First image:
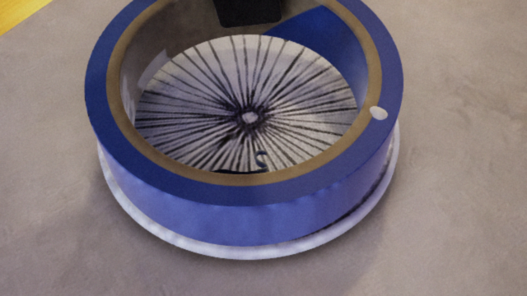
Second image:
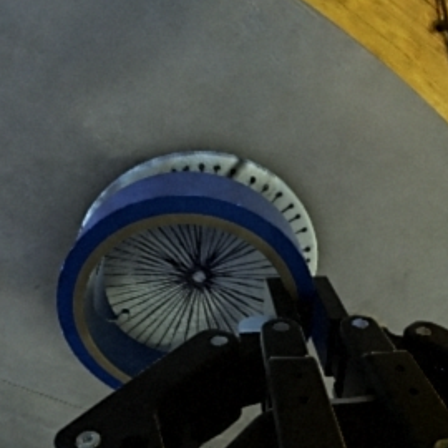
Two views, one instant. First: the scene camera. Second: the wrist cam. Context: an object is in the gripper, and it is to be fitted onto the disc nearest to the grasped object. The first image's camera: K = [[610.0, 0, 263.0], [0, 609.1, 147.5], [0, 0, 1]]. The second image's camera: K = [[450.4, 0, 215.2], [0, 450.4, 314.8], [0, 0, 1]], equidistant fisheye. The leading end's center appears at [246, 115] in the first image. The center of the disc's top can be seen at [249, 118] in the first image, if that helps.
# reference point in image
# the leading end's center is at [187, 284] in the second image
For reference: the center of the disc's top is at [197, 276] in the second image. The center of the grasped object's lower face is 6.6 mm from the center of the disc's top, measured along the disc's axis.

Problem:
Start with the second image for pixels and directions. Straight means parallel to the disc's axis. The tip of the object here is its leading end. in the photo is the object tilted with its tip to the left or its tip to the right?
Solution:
right
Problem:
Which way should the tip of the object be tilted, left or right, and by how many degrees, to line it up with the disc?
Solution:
Left, 5.9 degrees
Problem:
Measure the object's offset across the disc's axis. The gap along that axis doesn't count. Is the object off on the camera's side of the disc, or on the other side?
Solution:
the camera's side
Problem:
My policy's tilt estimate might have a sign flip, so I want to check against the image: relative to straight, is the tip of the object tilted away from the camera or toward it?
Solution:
The tip is tilted away from the camera.
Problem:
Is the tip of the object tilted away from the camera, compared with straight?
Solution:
Yes
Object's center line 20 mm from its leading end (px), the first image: [244, 76]
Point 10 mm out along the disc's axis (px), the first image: [248, 98]
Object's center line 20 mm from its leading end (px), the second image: [185, 313]
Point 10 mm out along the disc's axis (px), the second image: [200, 289]
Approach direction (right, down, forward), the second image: [-0.12, -0.59, 0.80]
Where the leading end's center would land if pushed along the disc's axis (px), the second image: [186, 276]
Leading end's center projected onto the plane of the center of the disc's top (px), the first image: [246, 128]
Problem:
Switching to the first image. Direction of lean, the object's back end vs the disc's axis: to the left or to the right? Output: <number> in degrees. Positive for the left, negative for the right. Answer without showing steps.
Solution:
1.3
